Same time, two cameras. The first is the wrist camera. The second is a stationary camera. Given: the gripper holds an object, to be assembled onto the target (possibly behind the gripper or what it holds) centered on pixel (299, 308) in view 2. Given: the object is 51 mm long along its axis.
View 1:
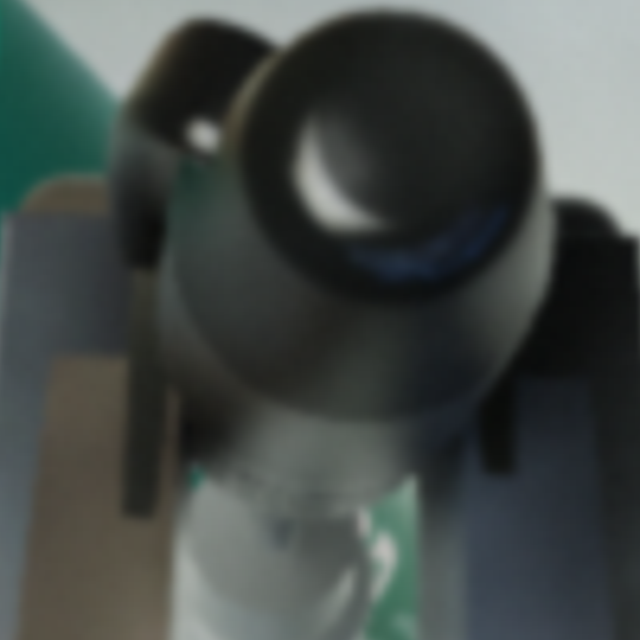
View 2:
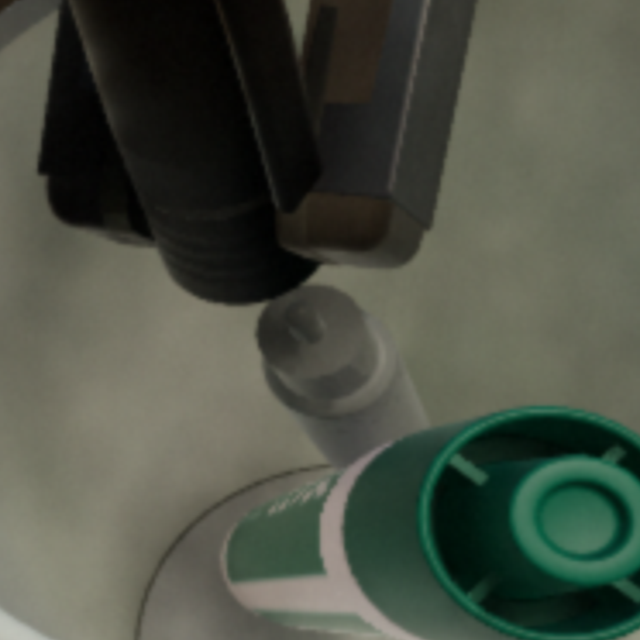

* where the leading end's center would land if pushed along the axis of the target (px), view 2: (266, 362)
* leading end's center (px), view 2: (244, 235)
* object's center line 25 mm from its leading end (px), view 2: (187, 48)
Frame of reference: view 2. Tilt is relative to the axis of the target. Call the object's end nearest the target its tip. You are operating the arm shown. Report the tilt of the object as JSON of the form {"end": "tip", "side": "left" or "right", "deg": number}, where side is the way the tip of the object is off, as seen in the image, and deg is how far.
{"end": "tip", "side": "right", "deg": 3.1}
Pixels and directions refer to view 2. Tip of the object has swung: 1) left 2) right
2
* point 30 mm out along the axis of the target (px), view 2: (270, 94)
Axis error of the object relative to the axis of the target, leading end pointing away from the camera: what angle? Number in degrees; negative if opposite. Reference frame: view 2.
4.2
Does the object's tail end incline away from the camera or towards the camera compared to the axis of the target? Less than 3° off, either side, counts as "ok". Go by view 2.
towards
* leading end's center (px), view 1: (309, 371)
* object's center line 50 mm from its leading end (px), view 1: (387, 142)
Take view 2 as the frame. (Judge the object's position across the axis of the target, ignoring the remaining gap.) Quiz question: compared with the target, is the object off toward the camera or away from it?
Toward it
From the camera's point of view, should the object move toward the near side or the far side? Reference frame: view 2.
Toward the far side.
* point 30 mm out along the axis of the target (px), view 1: (271, 520)
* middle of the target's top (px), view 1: (275, 499)
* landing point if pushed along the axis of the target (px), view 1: (306, 379)
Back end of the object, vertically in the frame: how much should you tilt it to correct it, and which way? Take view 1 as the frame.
4.9°, down
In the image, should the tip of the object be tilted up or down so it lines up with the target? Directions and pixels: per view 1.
up
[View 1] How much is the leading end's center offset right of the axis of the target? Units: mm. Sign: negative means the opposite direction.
1.5
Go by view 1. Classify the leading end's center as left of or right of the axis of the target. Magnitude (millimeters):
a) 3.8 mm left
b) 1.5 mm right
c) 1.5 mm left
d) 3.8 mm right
b
